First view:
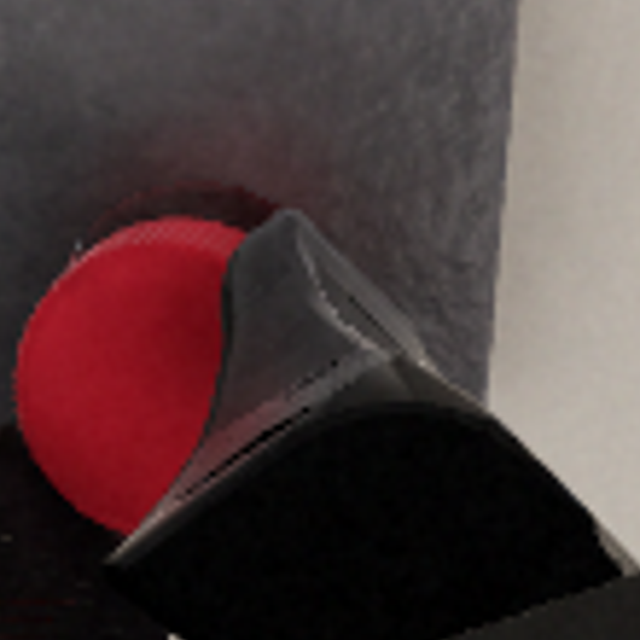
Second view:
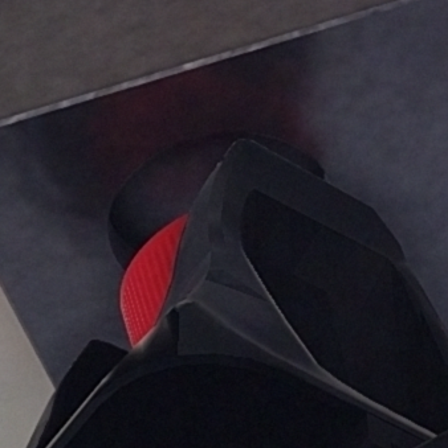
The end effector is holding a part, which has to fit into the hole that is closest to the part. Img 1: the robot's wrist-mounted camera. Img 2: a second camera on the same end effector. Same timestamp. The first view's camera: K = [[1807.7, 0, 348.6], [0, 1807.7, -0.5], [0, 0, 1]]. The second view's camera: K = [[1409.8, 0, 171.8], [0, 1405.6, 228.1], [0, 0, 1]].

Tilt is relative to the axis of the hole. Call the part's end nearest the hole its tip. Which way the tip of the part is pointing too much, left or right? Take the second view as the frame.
It points too much to the left.

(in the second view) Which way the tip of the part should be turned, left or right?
It should be turned to the right.

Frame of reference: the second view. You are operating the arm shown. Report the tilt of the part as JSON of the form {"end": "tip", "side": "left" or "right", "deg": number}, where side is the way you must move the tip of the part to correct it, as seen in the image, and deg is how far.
{"end": "tip", "side": "right", "deg": 6}

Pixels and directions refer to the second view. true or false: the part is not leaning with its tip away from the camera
true
